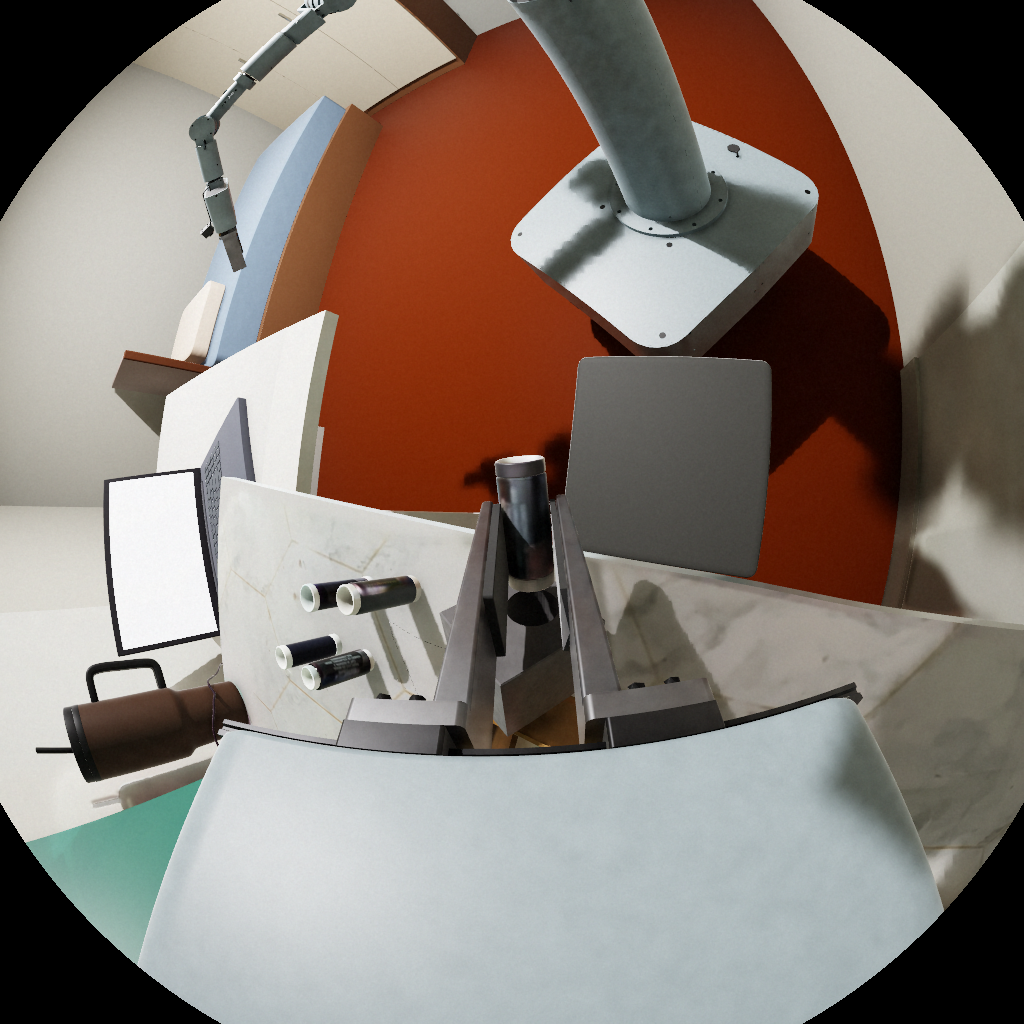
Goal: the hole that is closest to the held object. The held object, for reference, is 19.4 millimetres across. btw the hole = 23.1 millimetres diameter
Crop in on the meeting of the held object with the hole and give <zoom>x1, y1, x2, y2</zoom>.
<zoom>390, 400, 640, 650</zoom>
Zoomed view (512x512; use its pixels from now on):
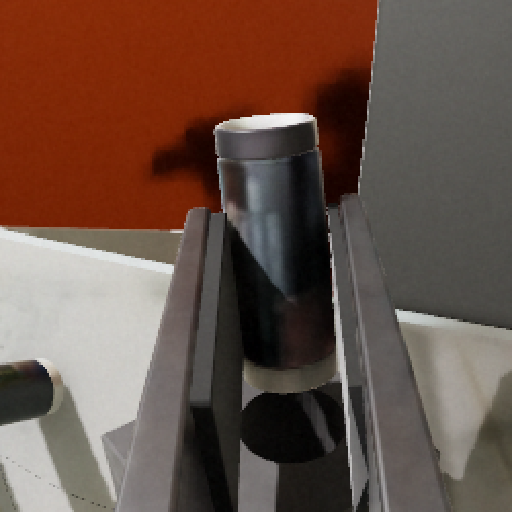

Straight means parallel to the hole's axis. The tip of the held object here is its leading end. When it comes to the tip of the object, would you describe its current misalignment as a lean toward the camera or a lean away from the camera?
Toward

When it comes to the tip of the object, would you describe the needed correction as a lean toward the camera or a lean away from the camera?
Away

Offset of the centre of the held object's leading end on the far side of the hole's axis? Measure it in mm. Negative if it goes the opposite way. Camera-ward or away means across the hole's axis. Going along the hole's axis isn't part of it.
2.7

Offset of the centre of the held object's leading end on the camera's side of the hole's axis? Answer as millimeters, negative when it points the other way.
-2.7
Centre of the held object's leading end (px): [290, 372]
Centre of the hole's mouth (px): [291, 423]
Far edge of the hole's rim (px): [290, 386]
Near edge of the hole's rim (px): [293, 463]
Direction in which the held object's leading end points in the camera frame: [0.11, 0.96, 0.27]
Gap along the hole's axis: 12.0 mm
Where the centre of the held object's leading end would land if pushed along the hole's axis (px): [292, 414]
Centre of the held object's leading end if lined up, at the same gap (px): [290, 381]
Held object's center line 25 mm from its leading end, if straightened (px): [287, 272]
